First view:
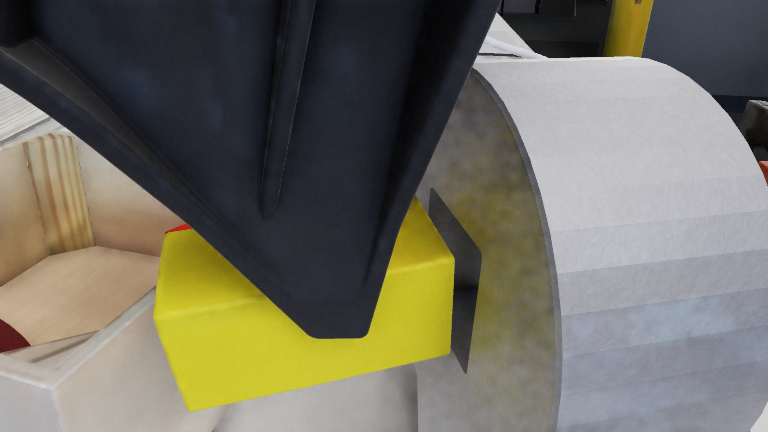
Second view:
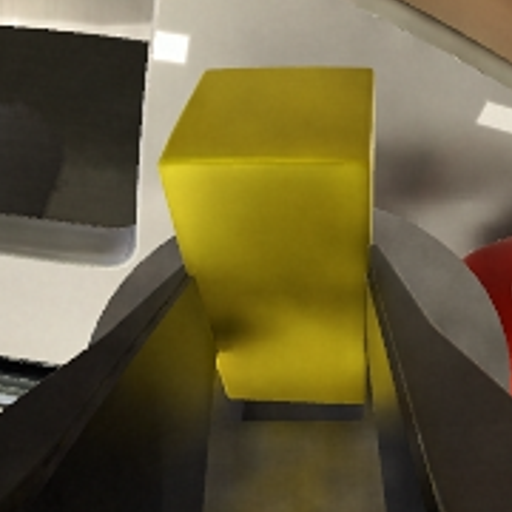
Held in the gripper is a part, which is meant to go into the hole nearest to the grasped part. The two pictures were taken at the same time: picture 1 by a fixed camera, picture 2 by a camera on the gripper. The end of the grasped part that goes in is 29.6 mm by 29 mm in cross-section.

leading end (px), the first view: x=432, y=271
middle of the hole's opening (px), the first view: x=447, y=276
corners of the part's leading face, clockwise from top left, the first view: x=414, y=190, x=456, y=257, x=452, y=356, x=415, y=281
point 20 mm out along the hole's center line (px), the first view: x=365, y=285
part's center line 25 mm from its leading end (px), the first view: x=330, y=291
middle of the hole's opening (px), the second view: x=289, y=354
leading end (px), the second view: x=302, y=346
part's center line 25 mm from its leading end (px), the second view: x=291, y=267
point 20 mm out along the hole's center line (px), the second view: x=280, y=301
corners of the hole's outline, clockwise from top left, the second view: x=222, y=296, x=362, y=293, x=367, y=420, x=209, y=421
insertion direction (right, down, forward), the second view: [0.00, 0.56, 0.83]
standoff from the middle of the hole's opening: 3 mm
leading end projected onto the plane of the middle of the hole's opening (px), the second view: x=303, y=352
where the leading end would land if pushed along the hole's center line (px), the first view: x=443, y=270

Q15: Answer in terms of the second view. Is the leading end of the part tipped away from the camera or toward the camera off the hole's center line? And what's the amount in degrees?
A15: toward, 5°

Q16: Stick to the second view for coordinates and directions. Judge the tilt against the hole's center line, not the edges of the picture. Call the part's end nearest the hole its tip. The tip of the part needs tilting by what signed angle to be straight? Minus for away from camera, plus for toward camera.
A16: -5°

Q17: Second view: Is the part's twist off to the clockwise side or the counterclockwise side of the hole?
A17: clockwise

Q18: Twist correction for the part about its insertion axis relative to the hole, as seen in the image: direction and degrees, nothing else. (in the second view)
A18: counterclockwise 4°

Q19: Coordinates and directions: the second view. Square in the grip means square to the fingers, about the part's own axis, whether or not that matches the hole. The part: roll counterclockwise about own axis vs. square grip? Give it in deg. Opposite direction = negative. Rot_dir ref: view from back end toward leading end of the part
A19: -5

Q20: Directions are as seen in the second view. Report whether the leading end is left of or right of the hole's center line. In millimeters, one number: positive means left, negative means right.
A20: -3

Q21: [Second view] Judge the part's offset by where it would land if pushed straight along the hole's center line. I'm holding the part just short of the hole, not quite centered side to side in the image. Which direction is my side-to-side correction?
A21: Leftward.

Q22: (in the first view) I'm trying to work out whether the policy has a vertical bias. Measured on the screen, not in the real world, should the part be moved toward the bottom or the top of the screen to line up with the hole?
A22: Bottom

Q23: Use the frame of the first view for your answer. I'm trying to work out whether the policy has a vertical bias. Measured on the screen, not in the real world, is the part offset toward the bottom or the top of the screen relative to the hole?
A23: Top
